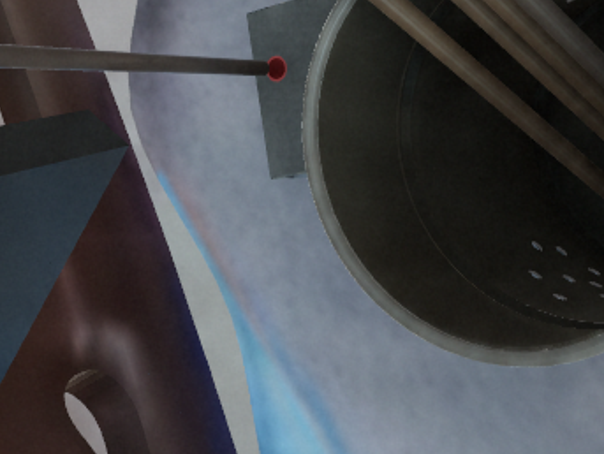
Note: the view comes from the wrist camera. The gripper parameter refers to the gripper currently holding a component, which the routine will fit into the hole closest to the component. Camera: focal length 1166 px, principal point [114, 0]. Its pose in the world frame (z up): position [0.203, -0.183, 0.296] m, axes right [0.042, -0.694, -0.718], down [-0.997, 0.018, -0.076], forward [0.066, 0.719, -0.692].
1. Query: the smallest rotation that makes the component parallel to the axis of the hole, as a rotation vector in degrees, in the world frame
[0, 0, 0]

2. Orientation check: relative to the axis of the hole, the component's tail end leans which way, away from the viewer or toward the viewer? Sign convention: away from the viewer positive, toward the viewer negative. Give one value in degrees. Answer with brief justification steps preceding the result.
If it were straight, the component would be seen about 39° from end-on
It's seen about 38° from end-on
Its tail end leans 39 - 38 = 1° toward the viewer, so its leading end points away from the viewer
So: -1

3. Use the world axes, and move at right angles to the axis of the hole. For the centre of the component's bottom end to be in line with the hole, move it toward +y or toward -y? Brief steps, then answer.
Move toward the bottom of the picture ≈ -0.1 mm, along [-1.00, 0.02, 0.00]
Move away from the viewer ≈ 2.7 mm, along [0.02, 1.00, 0.00]
y: -0.1 × 0.02 + 2.7 × 1.0 = 2.7 mm
So: +y

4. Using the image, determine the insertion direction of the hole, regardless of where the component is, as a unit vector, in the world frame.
[0.00, 0.00, -1.00]

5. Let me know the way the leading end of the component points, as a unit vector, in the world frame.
[0.01, 0.00, -1.00]

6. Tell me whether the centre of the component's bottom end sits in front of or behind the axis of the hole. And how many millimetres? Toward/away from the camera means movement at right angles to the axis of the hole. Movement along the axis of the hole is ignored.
2.7 mm in front

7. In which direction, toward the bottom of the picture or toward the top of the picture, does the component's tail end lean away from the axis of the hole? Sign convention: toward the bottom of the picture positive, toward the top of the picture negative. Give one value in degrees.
0

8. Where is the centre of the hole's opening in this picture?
[276, 68]

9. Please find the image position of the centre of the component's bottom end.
[265, 68]

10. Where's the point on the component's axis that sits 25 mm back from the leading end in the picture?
[199, 65]

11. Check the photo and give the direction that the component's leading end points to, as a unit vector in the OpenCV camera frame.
[0.72, 0.07, 0.70]

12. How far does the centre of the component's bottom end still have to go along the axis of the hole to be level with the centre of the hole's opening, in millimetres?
7.9 mm

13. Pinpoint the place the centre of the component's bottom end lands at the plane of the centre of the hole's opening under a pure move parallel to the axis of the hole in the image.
[284, 69]

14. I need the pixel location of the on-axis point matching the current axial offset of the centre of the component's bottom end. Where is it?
[256, 67]
